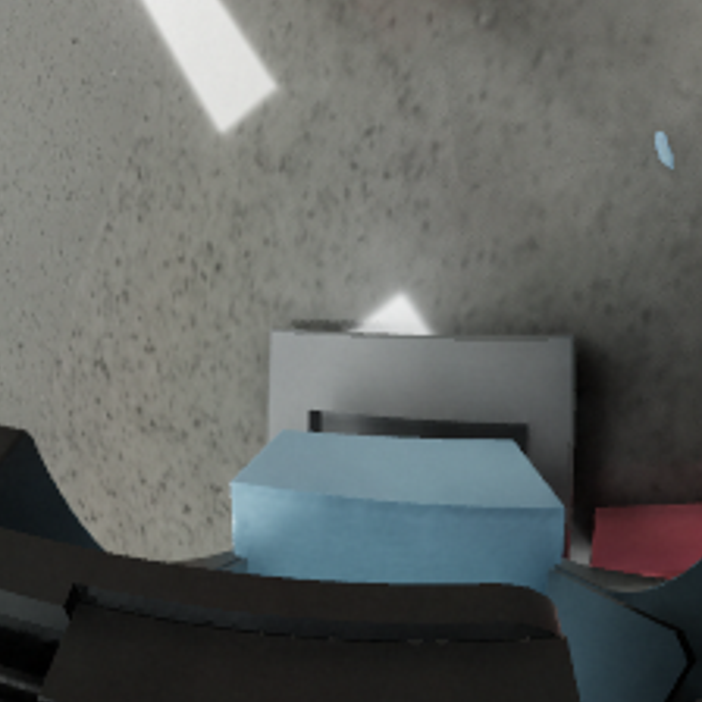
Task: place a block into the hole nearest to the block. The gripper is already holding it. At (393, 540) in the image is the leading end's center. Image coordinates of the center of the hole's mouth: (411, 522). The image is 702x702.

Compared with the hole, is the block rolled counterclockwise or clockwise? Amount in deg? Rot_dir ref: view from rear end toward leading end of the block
Clockwise, 1°
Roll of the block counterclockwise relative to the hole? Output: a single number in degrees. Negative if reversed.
-1
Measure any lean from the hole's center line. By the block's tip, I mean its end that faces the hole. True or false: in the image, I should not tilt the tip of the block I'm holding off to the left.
True
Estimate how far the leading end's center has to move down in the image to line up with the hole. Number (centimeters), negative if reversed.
0.03
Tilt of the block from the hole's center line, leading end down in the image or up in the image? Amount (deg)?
Up, 1°
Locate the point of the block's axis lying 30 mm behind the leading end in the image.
(392, 581)
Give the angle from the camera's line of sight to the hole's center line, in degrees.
23°
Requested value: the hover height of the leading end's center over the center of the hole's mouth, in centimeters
1.93 cm
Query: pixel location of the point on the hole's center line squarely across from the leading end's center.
(392, 541)
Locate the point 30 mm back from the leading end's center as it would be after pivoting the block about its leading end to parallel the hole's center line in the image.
(354, 576)
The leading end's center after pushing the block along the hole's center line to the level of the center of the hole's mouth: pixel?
(413, 521)
